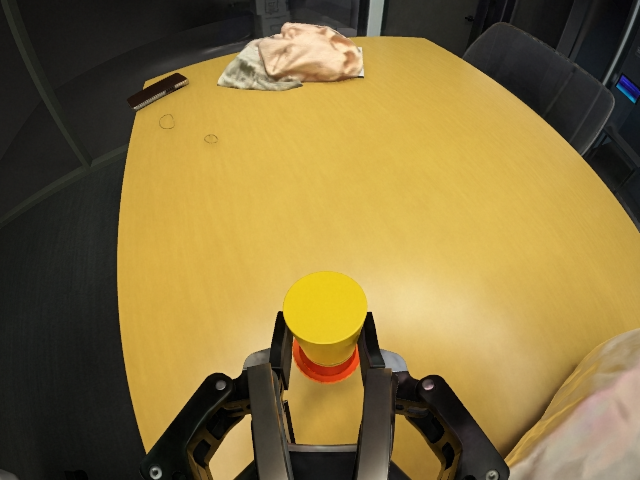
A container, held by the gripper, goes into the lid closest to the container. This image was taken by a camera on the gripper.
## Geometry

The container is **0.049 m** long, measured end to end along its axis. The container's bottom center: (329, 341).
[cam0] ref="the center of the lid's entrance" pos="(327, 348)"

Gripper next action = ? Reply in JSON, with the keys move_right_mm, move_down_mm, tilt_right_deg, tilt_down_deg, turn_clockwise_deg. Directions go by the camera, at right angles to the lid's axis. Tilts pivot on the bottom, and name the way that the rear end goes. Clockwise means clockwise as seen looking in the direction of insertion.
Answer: {"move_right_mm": -0.3, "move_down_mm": 1.6, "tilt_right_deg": 5, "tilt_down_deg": 11, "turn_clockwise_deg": 0}
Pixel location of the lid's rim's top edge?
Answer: (327, 321)
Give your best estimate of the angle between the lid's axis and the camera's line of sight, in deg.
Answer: 10
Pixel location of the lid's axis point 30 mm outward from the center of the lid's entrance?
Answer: (329, 339)
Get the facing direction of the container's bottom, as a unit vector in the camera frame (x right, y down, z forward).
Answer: [0.07, 0.68, 0.73]
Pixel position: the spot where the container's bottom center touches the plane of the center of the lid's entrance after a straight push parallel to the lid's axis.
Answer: (328, 346)
